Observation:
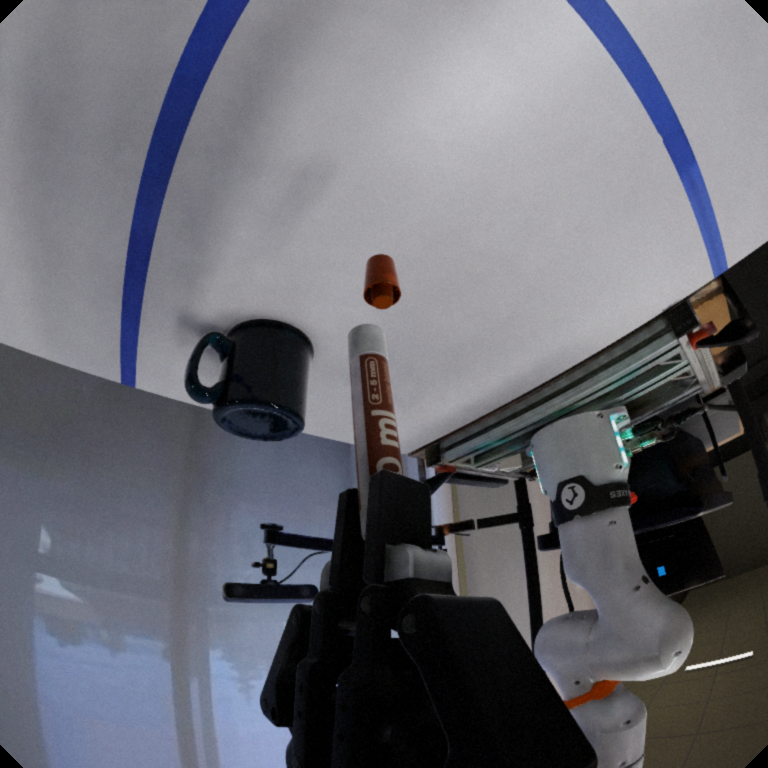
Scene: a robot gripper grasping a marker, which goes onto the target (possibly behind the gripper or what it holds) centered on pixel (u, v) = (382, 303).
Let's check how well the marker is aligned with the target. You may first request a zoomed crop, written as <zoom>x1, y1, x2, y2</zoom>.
<zoom>270, 250, 430, 410</zoom>
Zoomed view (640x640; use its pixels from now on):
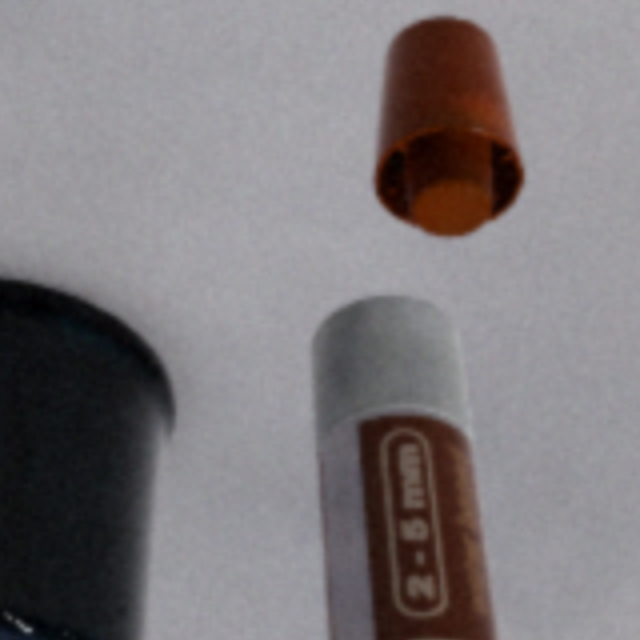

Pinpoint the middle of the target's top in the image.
[451, 212]

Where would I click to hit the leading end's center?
[384, 345]

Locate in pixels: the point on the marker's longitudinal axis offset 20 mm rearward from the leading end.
[398, 482]

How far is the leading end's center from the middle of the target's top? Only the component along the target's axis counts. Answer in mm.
13 mm

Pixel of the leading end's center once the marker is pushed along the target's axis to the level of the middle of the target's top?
[383, 263]

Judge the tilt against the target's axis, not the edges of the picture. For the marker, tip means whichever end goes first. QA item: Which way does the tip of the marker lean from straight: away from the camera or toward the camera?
The tip leans 3° away from the camera.

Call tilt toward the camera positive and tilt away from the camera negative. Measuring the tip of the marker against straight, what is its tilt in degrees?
-3°

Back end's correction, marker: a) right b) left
b

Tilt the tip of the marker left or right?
Right

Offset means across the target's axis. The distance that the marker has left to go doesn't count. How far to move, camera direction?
9 mm toward the camera.

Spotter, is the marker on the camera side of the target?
No
